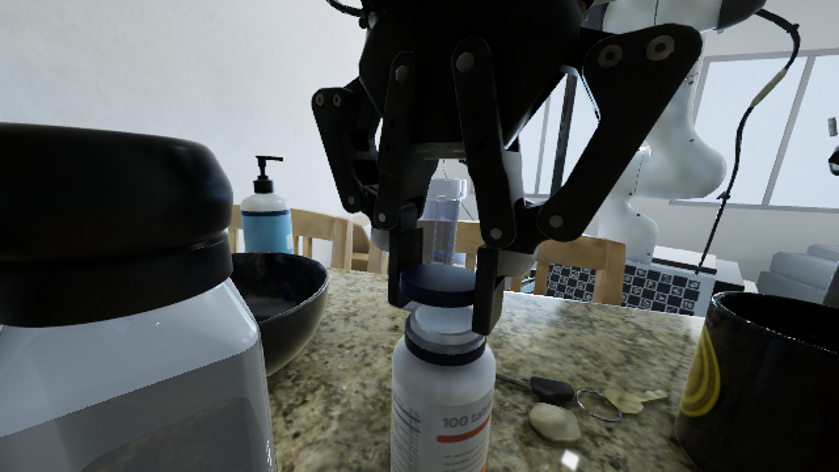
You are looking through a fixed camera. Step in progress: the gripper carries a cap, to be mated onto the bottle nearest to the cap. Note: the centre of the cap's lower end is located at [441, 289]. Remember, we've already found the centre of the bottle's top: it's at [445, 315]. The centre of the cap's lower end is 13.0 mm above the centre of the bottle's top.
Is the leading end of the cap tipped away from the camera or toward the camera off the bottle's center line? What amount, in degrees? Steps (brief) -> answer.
Leading end at [441, 289]
10 mm back along its center line: [443, 268]
If it were straight, that would be at [442, 268]
The difference has a component of 0.3 px away from the camera
At about 0.75 px/mm, that's 0.3 / 0.75 = 0.4 mm
Its top leans asin(0.4 / 10) = 2° that way, so its leading end points toward the camera
So: Toward, 2 degrees
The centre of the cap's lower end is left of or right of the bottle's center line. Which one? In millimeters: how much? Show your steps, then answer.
Leading end at [441, 289], bottle at [445, 315]
Gap along the axis ≈ 13.0 mm
Pushed straight on, it lands at [440, 314]
Its miss has a component of 5.9 px left
Scale that way ≈ 2.14 px/mm
Offset = 5.9 / 2.14 = 2.8 mm
So: Left, 2.8 mm
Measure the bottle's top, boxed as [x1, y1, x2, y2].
[410, 299, 482, 336]
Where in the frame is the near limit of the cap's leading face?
[439, 307]
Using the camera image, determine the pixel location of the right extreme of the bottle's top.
[482, 318]
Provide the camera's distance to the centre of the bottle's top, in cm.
13.4 cm
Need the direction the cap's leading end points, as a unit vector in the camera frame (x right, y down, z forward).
[-0.06, 0.98, 0.19]
